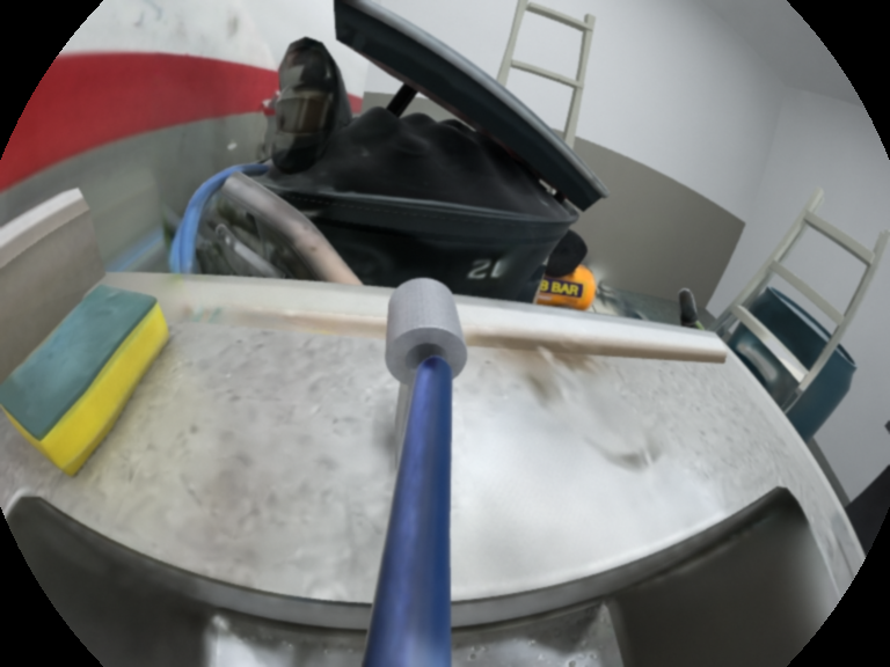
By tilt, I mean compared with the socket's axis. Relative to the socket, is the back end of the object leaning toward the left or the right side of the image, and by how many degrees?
Toward the left side, 8 degrees
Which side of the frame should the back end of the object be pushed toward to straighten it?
Right
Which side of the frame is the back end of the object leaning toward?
Left
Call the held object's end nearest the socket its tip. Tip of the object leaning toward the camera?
No
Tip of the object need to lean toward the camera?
Yes
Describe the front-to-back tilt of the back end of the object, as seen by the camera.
Leaning toward the camera
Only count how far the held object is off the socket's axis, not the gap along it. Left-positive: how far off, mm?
-2.4 mm
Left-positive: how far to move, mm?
2.4 mm
